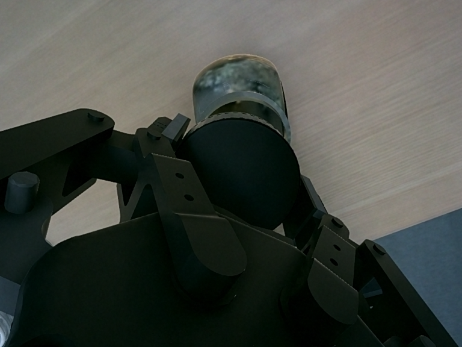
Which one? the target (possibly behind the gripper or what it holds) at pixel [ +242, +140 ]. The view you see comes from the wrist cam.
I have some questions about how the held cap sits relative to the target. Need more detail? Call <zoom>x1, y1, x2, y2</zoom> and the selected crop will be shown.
<zoom>130, 60, 340, 270</zoom>
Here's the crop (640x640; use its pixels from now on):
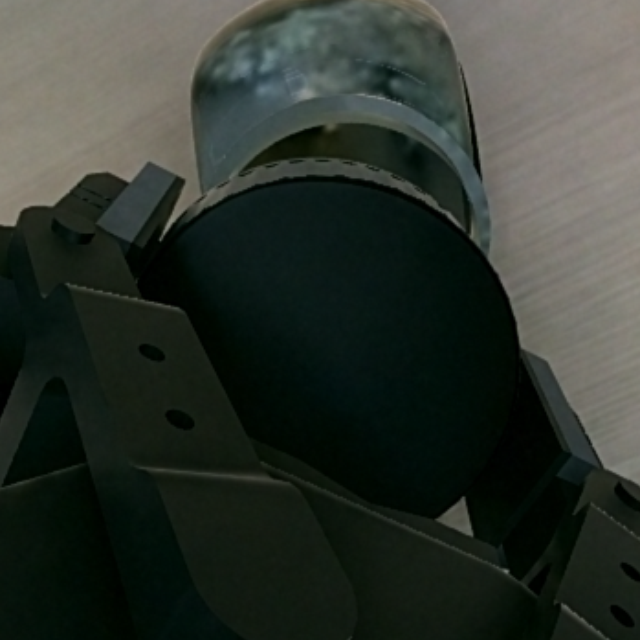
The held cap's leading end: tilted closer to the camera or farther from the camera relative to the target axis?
farther
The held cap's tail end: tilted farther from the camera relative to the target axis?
no
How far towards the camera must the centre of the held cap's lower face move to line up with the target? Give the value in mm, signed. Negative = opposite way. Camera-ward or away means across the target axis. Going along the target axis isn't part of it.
4
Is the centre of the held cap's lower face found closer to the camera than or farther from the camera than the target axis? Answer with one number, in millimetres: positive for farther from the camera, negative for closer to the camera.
4
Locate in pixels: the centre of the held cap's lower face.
[314, 341]
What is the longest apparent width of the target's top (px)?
294
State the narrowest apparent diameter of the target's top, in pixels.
275
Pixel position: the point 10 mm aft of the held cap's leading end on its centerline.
[317, 360]
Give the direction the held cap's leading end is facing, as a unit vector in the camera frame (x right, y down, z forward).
[-0.04, -0.32, 0.95]
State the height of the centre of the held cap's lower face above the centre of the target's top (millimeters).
36
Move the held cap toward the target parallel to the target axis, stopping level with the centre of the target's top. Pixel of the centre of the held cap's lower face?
[314, 263]
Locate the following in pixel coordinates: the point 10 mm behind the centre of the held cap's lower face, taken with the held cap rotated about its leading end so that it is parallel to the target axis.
[314, 369]
